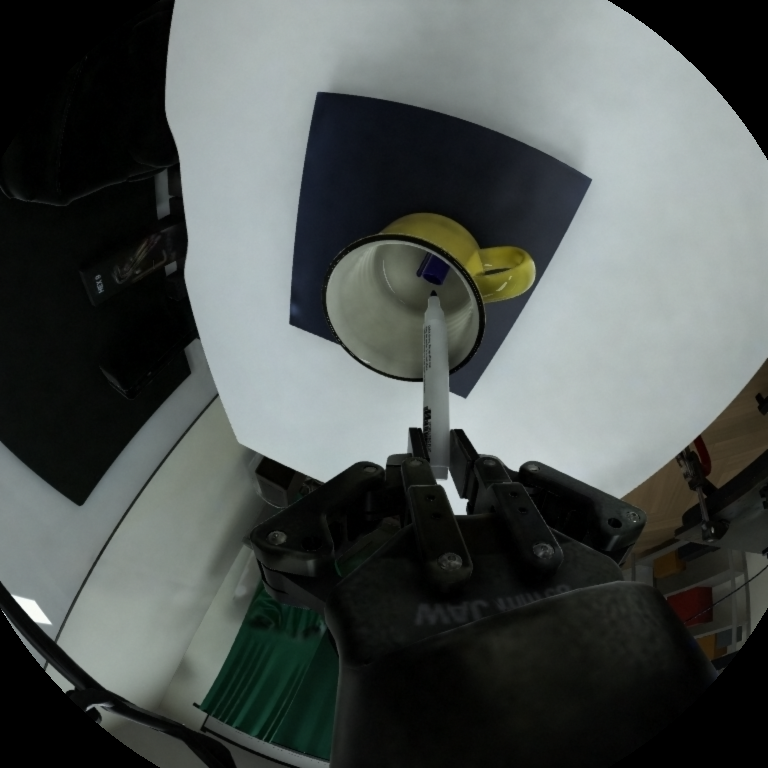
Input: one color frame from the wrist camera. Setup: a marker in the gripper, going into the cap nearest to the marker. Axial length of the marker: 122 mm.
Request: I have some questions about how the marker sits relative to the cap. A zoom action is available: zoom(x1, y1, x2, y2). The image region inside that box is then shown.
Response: zoom(380, 250, 480, 350)
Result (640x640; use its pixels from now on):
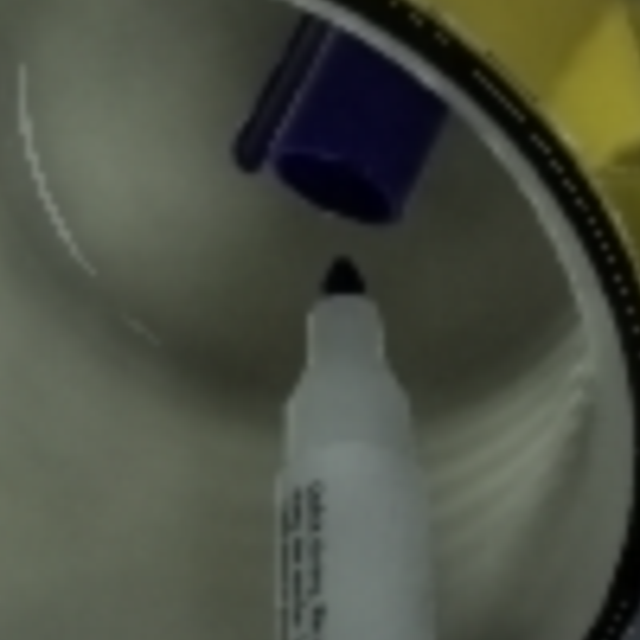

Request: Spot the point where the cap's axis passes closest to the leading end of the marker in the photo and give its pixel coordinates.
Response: (312, 231)

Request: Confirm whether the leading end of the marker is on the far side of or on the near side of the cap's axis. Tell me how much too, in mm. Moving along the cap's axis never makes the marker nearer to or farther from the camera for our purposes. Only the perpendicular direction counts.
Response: 3.5 mm to the far side

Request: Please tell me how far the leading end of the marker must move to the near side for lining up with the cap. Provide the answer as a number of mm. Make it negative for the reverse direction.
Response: 3.5

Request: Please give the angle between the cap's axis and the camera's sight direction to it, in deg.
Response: 68

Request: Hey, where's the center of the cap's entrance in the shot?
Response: (333, 188)

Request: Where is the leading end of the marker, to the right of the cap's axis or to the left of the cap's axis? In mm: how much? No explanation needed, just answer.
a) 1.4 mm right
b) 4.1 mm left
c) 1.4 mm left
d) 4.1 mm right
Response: d

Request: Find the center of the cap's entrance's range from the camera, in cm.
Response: 20.9 cm

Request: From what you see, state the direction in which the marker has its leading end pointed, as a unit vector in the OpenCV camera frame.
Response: [0.05, -0.93, 0.37]

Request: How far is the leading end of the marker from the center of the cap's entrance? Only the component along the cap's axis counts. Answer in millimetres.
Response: 5.6 mm

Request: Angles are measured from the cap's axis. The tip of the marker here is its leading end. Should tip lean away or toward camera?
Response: toward

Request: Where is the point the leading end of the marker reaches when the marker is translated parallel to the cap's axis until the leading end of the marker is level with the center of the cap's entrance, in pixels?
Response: (363, 216)

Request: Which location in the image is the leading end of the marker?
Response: (342, 259)

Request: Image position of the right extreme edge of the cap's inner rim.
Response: (390, 216)

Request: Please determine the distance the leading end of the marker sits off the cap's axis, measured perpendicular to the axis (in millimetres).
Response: 5.3
